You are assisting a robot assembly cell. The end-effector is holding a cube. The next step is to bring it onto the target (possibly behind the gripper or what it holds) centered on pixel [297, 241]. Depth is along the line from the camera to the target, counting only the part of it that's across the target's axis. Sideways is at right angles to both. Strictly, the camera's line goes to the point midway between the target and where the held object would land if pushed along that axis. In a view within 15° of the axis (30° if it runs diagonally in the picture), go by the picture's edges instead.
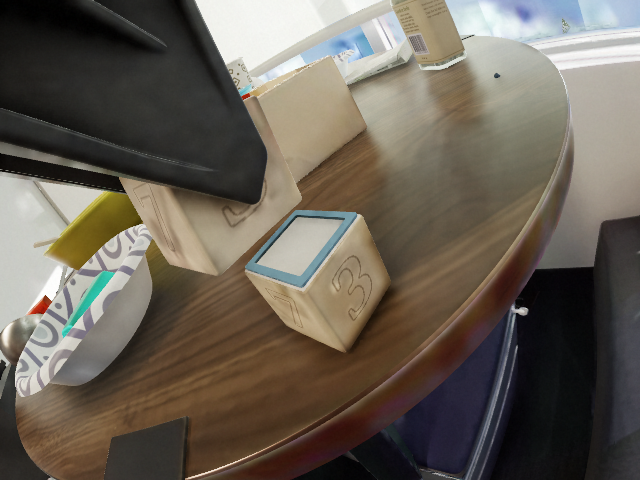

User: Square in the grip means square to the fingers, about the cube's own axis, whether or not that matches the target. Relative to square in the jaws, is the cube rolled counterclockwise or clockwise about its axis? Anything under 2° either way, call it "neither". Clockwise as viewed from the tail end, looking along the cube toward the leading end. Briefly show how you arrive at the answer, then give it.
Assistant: Across its leading end, its midline runs from (190, 271) to (269, 202)
Square in the fingers, that would run from (188, 271) to (272, 202)
So it's rolled about 5° counterclockwise
Final answer: Counterclockwise
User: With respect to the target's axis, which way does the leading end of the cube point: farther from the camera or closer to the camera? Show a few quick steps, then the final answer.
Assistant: If it were straight, the cube would be seen about 69° from end-on
It's seen about 72° from end-on
Its tail end leans 72 - 69 = 3° farther from the camera, so its leading end points closer to the camera
Final answer: Closer
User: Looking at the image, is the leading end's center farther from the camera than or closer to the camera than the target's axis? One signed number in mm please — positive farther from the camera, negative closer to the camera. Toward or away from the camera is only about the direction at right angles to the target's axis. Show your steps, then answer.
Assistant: Leading end at (232, 234), target at (297, 241)
Gap along the axis ≈ 14.7 mm
Pushed straight on, it lands at (263, 272)
Its miss has a component of 4.2 px closer to the camera
Scale that way ≈ 1.73 px/mm
Offset = 4.2 / 1.73 = 2.4 mm
Final answer: -2.4
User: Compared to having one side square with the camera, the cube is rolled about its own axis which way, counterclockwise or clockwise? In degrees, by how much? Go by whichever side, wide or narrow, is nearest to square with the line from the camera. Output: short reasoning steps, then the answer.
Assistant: Across its leading end, its midline runs from (190, 271) to (269, 202)
Square to the camera, that would run from (184, 265) to (280, 204)
So it's rolled about 26° counterclockwise
Final answer: Counterclockwise, 26°
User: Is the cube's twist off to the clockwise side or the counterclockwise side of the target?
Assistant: counterclockwise
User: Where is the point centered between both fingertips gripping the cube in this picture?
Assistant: (227, 181)
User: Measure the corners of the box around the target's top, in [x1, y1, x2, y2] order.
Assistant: [241, 209, 360, 286]
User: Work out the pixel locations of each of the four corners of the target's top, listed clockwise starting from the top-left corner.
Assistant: (295, 209), (360, 210), (300, 286), (241, 268)
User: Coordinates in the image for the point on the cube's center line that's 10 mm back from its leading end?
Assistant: (212, 202)
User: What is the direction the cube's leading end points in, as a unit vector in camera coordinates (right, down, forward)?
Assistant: [0.40, 0.80, 0.45]
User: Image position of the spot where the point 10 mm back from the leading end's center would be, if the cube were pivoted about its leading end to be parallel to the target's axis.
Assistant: (209, 205)
